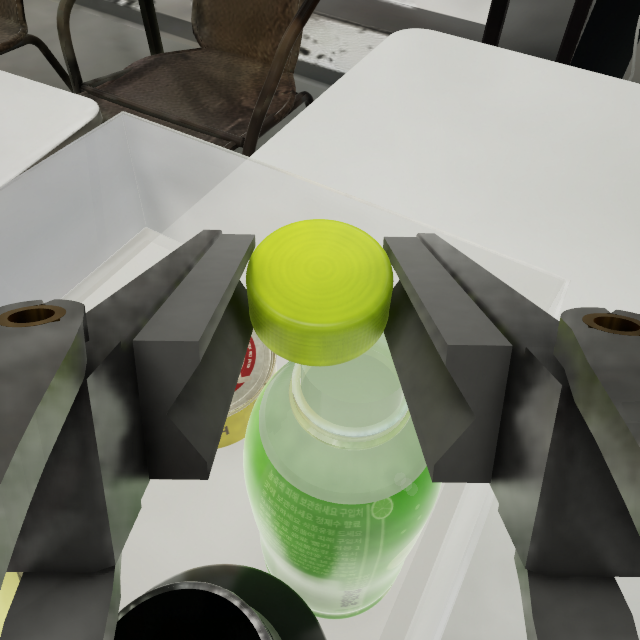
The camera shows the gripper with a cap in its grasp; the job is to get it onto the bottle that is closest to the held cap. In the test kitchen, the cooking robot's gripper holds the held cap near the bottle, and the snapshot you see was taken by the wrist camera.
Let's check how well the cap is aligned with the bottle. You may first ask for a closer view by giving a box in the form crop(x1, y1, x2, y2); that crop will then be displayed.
crop(130, 170, 420, 460)
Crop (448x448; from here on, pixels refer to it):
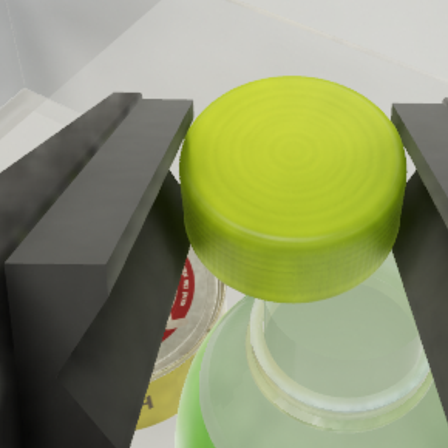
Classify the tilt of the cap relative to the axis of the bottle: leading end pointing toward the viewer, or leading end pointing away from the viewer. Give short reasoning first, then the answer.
If it were straight, the cap would be seen about 40° from end-on
It's seen about 37° from end-on
Its top leans 40 - 37 = 3° toward the viewer, so its leading end points away from the viewer
Answer: Away
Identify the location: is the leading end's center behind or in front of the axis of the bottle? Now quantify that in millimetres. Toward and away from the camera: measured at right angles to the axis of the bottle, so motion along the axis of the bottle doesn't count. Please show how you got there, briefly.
Leading end at [292, 210], bottle at [349, 284]
Gap along the axis ≈ 10.9 mm
Pushed straight on, it lands at [291, 256]
Its miss has a component of 23.7 px away from the viewer
Scale that way ≈ 5.39 px/mm
Offset = 23.7 / 5.39 = 4.4 mm
Answer: Behind, 4.4 mm
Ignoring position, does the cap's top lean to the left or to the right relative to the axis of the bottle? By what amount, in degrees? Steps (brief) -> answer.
Leading end at [292, 210]
10 mm back along its center line: [293, 165]
If it were straight, that would be at [293, 162]
The difference has a component of 0.1 px to the right
At about 7.55 px/mm, that's 0.1 / 7.55 = 0.0 mm
Its top leans asin(0.0 / 10) = 0° that way
Answer: 0°
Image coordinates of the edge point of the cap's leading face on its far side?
[300, 130]
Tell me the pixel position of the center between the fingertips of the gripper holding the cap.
[291, 165]
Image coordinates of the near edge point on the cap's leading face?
[282, 303]
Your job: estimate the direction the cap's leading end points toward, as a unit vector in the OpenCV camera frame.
[-0.01, 0.57, 0.82]
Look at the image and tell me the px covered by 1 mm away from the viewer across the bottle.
5.5
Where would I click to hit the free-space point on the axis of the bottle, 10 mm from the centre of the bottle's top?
[354, 243]
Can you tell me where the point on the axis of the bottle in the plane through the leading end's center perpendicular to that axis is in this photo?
[354, 239]
